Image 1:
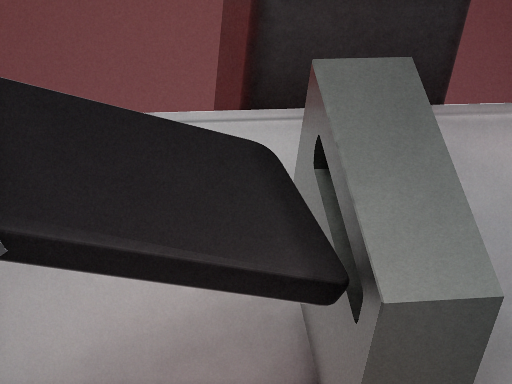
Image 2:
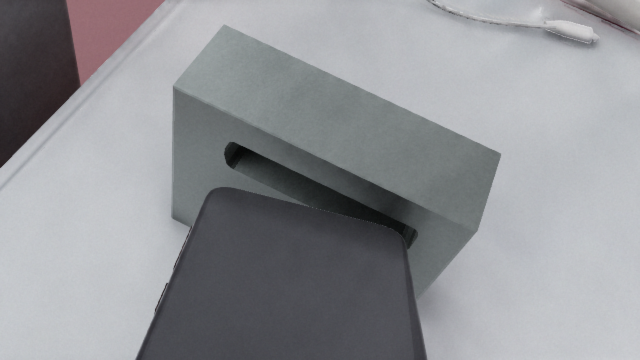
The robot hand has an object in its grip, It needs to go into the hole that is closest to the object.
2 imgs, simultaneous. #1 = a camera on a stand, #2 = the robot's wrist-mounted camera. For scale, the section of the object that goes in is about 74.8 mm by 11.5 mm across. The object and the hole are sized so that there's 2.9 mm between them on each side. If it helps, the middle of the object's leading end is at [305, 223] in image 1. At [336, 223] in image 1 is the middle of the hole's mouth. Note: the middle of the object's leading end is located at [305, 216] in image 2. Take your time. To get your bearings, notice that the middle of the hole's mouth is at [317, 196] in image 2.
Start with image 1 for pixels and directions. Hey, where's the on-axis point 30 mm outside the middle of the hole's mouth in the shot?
[252, 227]
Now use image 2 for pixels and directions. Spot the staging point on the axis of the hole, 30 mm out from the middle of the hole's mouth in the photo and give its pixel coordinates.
[285, 258]
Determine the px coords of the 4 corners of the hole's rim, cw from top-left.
[226, 138], [421, 231], [406, 253], [222, 164]
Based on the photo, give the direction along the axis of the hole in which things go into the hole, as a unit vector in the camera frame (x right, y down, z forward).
[0.39, -0.72, 0.58]
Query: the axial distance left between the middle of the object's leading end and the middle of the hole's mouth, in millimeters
10.8 mm
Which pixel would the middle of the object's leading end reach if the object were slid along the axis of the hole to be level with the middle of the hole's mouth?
[317, 195]
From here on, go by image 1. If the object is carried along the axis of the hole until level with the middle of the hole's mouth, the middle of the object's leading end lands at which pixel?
[336, 221]
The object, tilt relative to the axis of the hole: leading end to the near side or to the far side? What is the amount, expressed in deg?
Far side, 31°
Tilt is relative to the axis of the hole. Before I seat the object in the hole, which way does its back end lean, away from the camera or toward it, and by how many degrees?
Toward the camera, by 31 degrees.
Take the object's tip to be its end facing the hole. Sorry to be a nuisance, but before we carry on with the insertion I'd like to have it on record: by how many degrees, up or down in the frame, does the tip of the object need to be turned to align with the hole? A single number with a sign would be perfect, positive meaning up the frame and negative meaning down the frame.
+10°
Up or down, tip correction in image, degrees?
Up 10°
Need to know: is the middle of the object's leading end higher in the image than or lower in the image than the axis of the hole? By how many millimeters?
Higher, 0.8 mm
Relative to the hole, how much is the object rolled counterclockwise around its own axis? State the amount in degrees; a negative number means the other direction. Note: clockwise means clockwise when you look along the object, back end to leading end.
3
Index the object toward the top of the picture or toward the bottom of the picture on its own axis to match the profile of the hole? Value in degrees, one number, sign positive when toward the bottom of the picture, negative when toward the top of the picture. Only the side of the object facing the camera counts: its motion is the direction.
3
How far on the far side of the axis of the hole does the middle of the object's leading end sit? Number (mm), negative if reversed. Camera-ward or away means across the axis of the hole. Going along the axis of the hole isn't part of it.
-0.1
